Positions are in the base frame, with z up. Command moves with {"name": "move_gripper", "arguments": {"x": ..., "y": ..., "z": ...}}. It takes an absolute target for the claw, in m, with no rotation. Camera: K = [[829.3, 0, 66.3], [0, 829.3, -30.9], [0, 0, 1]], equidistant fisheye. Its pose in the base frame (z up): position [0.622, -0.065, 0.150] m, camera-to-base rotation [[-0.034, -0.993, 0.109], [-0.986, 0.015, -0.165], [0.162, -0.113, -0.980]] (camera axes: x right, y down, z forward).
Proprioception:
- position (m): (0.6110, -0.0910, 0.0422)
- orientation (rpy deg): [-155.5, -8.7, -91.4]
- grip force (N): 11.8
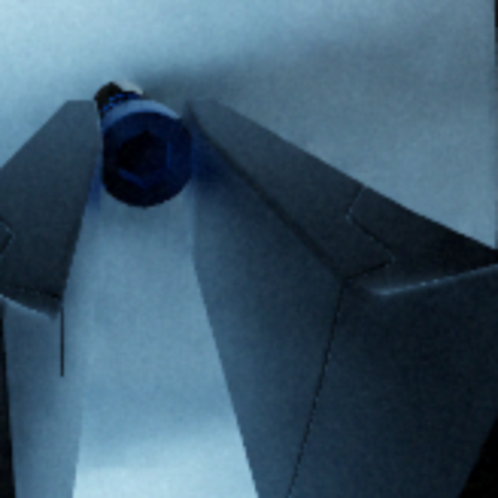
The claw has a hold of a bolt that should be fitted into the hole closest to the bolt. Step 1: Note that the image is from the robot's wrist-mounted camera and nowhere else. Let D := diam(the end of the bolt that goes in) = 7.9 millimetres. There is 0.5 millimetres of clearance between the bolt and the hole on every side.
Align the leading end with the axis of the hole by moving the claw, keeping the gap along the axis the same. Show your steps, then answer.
Now at (0.6110, -0.0910, 0.0422)
Move by (0.0008, 0.0001, 0.0000)
x: 0.6110 + 0.0008 = 0.6118
y: -0.0910 + 0.0001 = -0.0909
z: 0.0422 + 0.0000 = 0.0422
=> {"name": "move_gripper", "arguments": {"x": 0.6118, "y": -0.0909, "z": 0.0422}}
